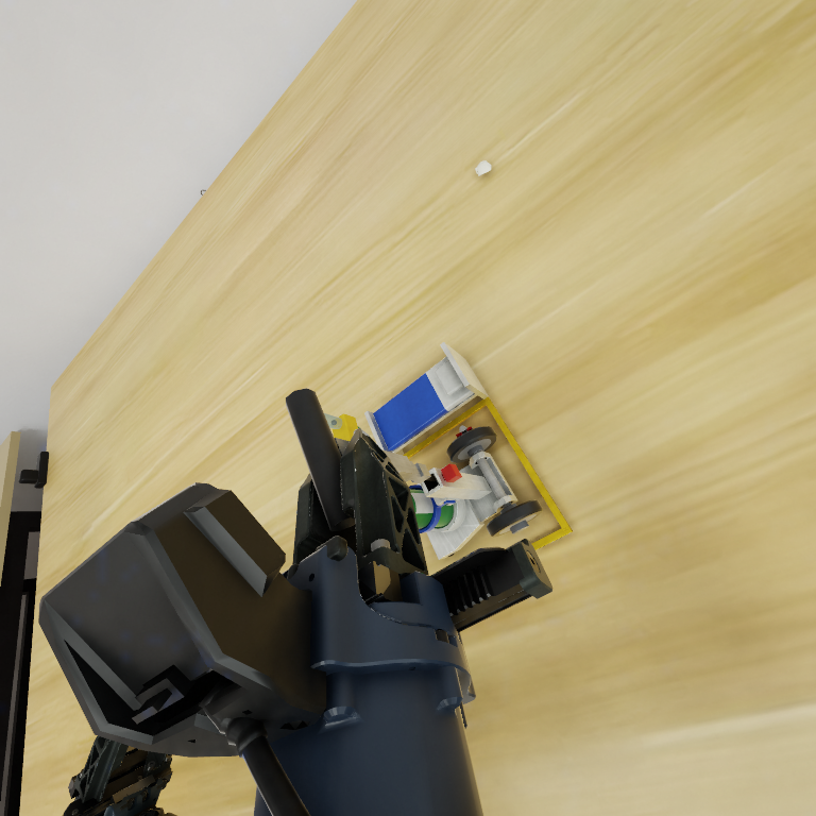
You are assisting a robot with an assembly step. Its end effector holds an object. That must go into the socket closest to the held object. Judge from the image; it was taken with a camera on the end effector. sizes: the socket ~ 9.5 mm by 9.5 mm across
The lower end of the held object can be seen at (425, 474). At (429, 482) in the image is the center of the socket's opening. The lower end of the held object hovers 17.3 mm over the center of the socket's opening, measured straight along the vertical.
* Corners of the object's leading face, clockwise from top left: (418, 472), (427, 466), (432, 476), (423, 482)
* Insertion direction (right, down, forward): [0.53, 0.22, 0.82]
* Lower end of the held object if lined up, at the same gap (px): (417, 480)
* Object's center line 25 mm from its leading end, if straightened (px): (404, 471)

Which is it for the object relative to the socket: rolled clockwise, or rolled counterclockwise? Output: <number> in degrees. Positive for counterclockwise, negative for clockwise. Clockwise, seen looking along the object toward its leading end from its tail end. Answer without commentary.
0.2

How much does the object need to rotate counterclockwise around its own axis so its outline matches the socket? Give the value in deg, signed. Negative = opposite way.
-0.2

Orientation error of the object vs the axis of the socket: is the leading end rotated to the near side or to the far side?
Far side

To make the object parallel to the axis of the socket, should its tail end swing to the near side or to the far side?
Far side

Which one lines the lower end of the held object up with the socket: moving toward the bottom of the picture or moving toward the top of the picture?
Down

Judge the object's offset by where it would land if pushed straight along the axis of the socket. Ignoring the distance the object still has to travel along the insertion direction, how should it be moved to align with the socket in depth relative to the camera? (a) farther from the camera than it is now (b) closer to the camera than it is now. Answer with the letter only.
a

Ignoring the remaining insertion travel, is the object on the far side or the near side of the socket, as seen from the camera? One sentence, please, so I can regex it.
It is on the near side.
